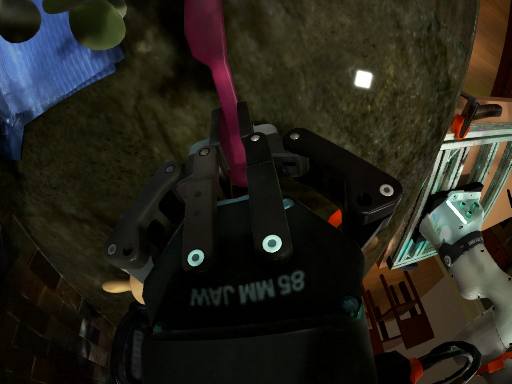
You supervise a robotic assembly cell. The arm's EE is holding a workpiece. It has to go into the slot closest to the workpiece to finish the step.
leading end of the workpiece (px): x=247, y=186
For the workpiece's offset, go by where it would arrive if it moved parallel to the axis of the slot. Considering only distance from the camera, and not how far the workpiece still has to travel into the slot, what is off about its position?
It is too close to the camera
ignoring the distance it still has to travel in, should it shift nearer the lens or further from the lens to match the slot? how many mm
further from the lens, 4.4 mm
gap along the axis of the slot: 0.0036 m
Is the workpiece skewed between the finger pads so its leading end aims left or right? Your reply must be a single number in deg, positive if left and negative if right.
4
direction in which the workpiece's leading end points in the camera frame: [0.16, 0.74, 0.65]
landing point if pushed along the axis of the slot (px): x=247, y=189
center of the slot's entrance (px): x=235, y=189
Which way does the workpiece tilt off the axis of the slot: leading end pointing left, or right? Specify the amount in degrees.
1° right
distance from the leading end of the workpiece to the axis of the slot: 0.0106 m
